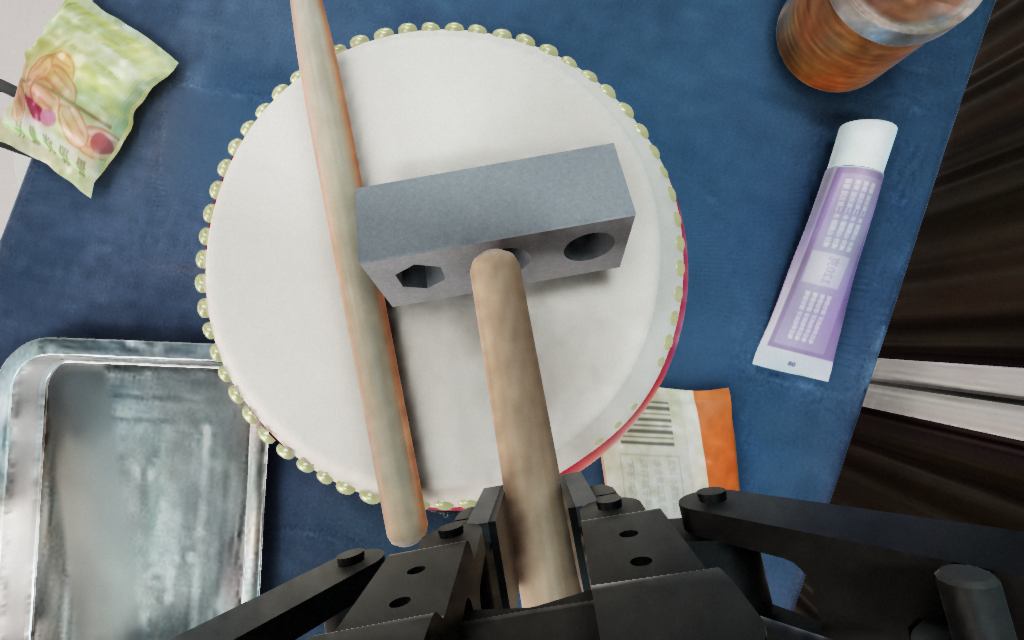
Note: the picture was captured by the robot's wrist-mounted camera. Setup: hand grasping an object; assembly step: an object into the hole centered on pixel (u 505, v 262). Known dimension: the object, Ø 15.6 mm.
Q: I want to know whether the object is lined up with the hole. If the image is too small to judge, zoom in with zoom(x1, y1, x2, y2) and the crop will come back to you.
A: zoom(330, 180, 590, 440)
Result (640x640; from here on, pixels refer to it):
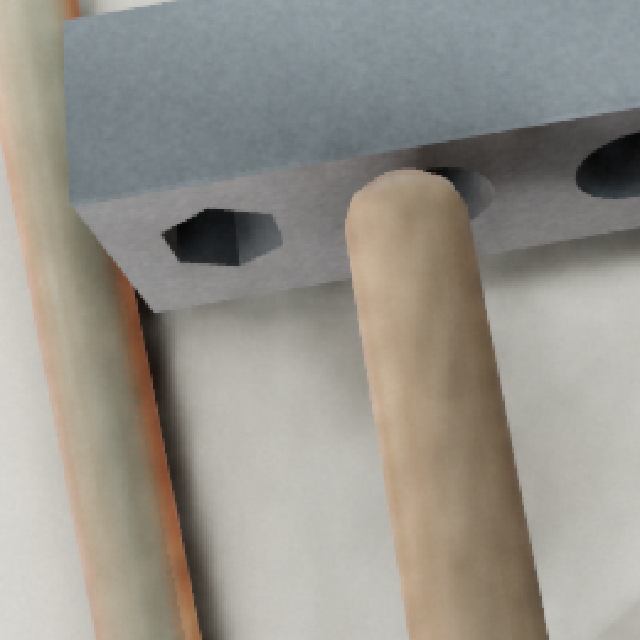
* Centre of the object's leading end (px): (400, 183)
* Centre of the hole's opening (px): (431, 202)
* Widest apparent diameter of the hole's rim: 128 px
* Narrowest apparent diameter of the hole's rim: 63 px
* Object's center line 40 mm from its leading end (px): (453, 491)
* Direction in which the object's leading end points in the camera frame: [-0.17, -0.94, 0.29]
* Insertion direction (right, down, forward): [-0.16, -0.91, 0.38]
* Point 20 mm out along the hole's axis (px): (454, 334)
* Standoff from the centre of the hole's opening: 3.1 mm
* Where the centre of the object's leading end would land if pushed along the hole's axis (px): (396, 162)

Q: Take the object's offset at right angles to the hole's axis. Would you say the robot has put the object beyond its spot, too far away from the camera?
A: No

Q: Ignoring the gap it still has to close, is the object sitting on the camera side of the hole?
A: Yes

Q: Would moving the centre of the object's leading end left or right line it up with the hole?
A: Right

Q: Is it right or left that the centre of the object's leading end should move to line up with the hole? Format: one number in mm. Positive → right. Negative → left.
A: 3.7

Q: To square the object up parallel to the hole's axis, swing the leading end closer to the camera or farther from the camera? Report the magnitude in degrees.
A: Farther, 6°

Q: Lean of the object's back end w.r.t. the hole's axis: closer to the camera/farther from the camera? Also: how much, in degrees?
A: Farther, 6°

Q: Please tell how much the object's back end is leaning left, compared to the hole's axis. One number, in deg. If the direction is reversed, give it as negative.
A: 0
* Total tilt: 6°
